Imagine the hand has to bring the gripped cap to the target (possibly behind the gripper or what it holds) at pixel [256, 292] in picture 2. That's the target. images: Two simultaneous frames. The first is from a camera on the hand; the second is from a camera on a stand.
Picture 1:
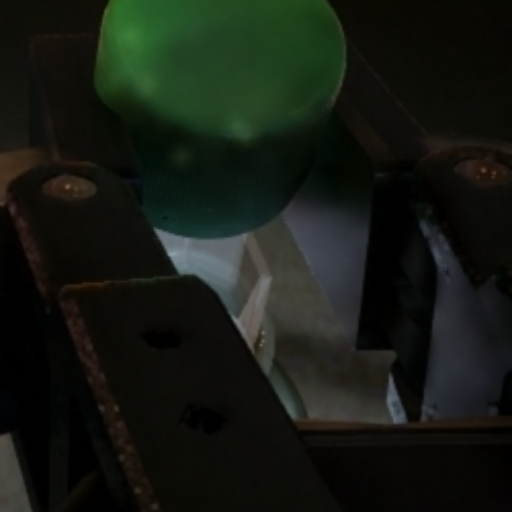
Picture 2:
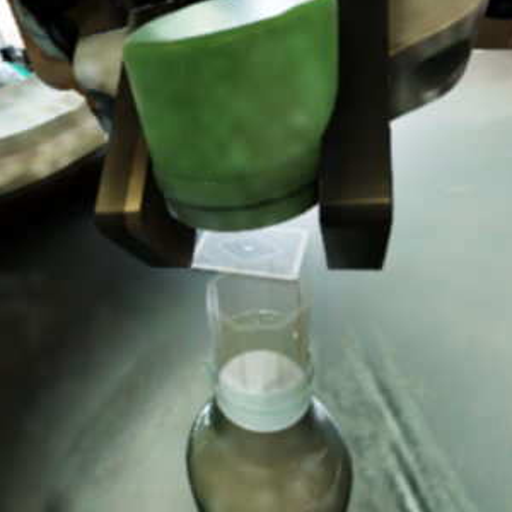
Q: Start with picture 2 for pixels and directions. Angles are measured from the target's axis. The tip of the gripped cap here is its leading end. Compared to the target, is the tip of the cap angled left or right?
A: Right.

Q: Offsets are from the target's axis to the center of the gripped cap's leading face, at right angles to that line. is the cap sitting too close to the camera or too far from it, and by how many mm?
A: too close to the camera, 3.6 mm

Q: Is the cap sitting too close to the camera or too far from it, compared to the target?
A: Too close
